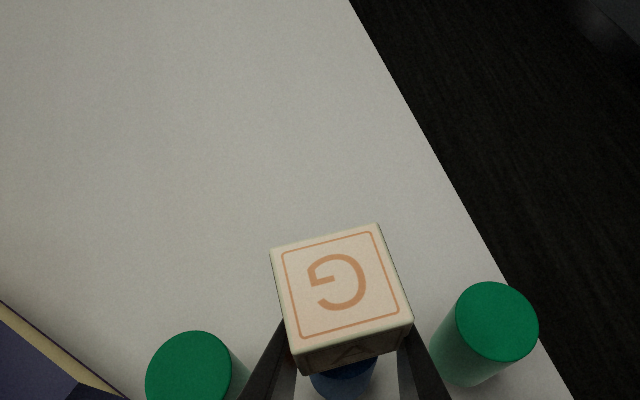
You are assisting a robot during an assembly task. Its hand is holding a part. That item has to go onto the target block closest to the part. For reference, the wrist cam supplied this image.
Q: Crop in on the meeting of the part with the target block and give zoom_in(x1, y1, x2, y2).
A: zoom_in(240, 180, 460, 400)
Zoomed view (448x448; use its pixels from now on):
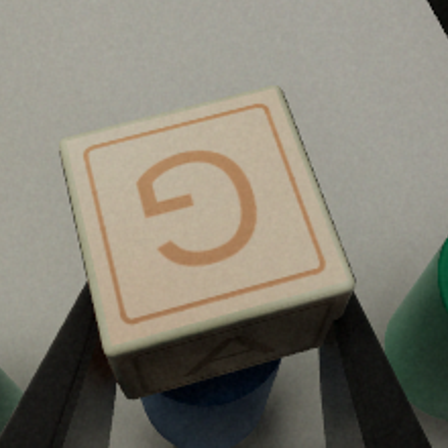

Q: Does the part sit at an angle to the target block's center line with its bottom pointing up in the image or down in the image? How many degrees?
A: 0 degrees

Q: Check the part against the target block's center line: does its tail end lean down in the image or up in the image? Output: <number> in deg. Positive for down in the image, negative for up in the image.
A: 0

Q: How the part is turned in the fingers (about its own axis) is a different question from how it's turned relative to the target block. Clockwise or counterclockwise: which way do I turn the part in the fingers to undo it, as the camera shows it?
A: clockwise

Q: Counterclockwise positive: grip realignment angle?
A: -18°

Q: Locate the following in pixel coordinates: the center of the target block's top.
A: (203, 312)

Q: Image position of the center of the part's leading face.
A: (202, 278)

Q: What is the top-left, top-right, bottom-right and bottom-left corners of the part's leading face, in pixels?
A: (82, 218), (269, 169), (332, 344), (125, 404)

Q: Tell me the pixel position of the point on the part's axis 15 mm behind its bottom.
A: (203, 244)

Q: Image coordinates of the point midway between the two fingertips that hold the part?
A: (211, 278)

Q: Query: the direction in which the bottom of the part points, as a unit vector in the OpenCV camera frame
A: [0.03, 0.53, 0.85]

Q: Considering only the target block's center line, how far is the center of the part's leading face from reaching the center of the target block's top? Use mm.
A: Can't tell exactly from nearly end-on: about 9 to 25 mm. A look from the side would help.

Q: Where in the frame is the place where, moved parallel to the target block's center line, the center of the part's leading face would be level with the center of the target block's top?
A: (202, 311)

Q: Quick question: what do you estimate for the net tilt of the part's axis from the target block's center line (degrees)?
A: 1 degree
